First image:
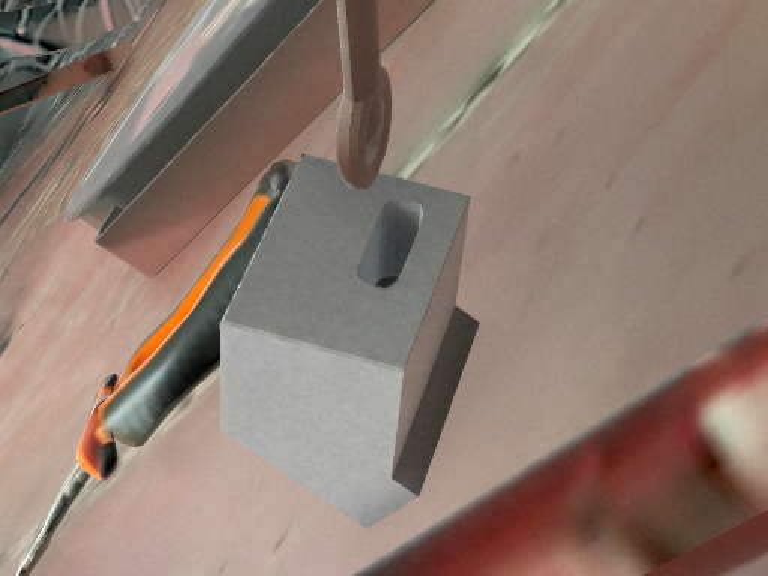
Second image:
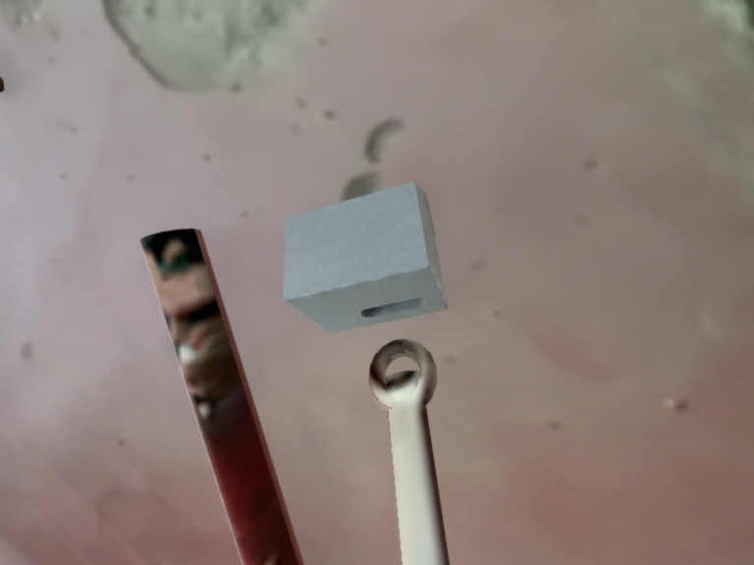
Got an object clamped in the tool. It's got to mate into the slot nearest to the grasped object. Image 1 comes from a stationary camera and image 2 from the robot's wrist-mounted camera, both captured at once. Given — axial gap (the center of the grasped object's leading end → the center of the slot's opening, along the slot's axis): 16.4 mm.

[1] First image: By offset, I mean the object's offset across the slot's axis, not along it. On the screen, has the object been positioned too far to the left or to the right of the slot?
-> It has been positioned too far to the left.

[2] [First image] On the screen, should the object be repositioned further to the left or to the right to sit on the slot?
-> It should be repositioned further to the right.

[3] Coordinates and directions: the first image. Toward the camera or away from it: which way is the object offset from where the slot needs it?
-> Away

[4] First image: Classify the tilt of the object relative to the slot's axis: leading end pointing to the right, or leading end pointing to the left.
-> right

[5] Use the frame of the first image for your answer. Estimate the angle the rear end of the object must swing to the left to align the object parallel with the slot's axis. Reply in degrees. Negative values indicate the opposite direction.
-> -6

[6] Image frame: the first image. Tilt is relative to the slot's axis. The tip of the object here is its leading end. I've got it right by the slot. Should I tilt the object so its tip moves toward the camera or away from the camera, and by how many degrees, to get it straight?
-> Tip away from the camera, 3°
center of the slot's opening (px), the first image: [390, 241]
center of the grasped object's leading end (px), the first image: [367, 179]
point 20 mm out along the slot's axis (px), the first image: [396, 180]
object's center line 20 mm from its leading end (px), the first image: [363, 109]
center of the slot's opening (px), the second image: [393, 308]
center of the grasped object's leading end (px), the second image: [396, 338]
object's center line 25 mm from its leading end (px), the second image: [404, 402]
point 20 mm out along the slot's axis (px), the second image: [398, 353]
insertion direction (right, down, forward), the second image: [-0.09, -0.88, 0.46]
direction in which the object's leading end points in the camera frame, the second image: [-0.07, -0.82, 0.57]
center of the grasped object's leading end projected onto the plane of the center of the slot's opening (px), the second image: [392, 301]
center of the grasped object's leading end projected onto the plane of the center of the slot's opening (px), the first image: [363, 229]
